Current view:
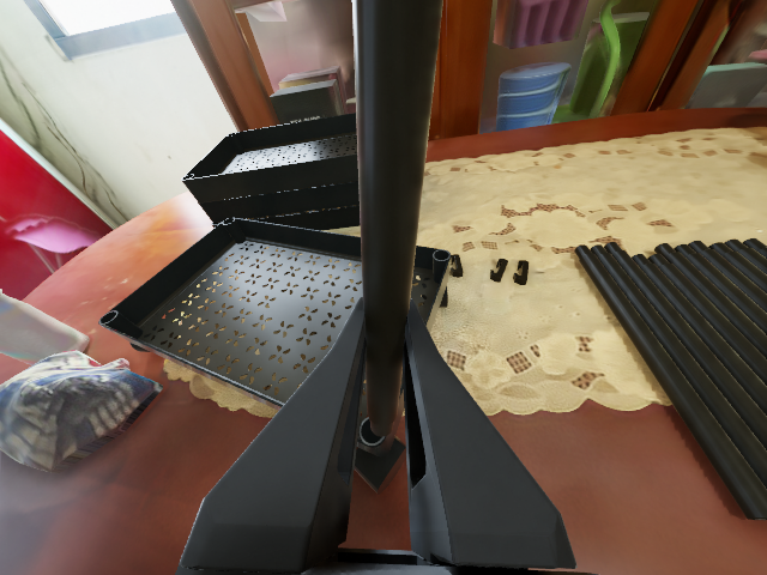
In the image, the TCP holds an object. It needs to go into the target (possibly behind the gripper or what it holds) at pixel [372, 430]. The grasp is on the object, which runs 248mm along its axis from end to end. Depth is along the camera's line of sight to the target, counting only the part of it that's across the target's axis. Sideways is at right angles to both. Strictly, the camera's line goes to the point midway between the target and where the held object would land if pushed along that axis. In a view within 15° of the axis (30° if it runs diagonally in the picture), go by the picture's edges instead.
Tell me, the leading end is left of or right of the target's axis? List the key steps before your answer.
Leading end at (381, 425), target at (372, 430)
Gap along the axis ≈ 13.8 mm
Pushed straight in, it lands at (384, 431)
Its miss has a component of 10.2 px right
Scale that way ≈ 1.66 px/mm
Offset = 10.2 / 1.66 = 6.1 mm
Answer: Right
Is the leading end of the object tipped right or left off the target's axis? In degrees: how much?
12 deg left
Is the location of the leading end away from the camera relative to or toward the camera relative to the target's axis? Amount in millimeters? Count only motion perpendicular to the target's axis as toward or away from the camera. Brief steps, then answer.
Leading end at (381, 425), target at (372, 430)
Gap along the axis ≈ 13.8 mm
Pushed straight in, it lands at (384, 431)
Its miss has a component of 7.9 px toward the camera
Scale that way ≈ 1.68 px/mm
Offset = 7.9 / 1.68 = 4.7 mm
Answer: 4.7 mm toward
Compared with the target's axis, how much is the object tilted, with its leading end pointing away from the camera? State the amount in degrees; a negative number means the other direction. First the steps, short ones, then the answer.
Leading end at (381, 425)
50 mm back along its center line: (383, 376)
If it were straight, that would be at (366, 392)
The difference has a component of 5.5 px away from the camera
At about 2.07 px/mm, that's 5.5 / 2.07 = 2.7 mm
Its upper end leans asin(2.7 / 50) = 3° that way, so its leading end points toward the camera
Answer: -3
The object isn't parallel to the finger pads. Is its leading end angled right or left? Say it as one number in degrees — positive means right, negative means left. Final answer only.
0
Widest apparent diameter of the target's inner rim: 24 px
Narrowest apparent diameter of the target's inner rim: 21 px
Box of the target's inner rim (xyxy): [361, 418, 383, 442]
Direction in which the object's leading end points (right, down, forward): [-0.02, 0.78, 0.63]
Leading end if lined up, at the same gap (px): (368, 423)
